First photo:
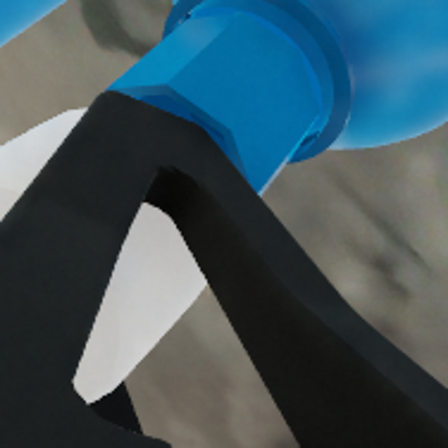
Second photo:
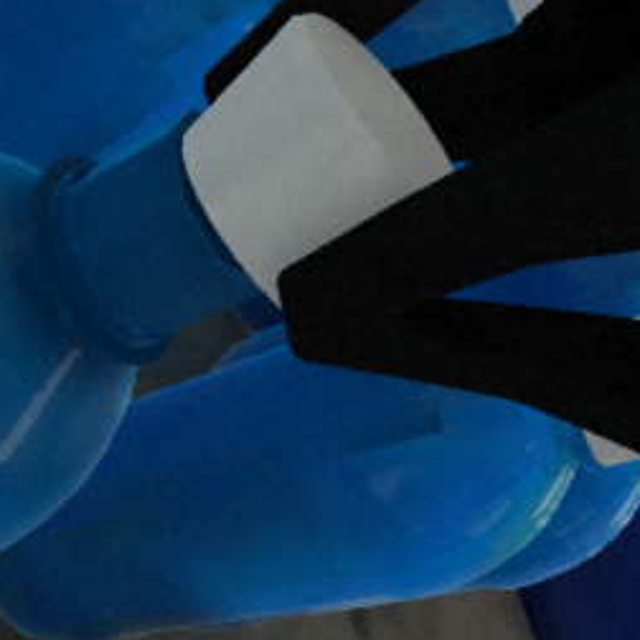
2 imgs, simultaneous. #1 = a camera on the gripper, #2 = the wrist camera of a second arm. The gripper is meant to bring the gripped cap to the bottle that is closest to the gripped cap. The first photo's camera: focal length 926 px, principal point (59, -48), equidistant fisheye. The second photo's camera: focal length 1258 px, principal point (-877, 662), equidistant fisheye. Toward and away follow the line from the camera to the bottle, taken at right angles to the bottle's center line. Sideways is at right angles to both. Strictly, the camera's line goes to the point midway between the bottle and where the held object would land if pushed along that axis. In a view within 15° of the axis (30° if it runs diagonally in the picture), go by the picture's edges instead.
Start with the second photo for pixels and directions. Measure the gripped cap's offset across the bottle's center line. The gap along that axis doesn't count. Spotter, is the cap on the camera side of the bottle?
Yes
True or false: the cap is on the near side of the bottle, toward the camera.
True
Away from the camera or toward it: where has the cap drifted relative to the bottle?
Toward it
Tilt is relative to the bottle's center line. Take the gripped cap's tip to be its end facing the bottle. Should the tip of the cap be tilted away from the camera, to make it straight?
Yes
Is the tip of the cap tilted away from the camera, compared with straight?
No
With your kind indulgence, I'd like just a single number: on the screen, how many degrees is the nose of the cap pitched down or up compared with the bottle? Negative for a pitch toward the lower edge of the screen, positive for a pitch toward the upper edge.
-14°
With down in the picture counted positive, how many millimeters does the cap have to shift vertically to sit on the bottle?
-5.2 mm
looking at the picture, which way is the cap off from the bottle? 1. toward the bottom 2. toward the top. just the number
1
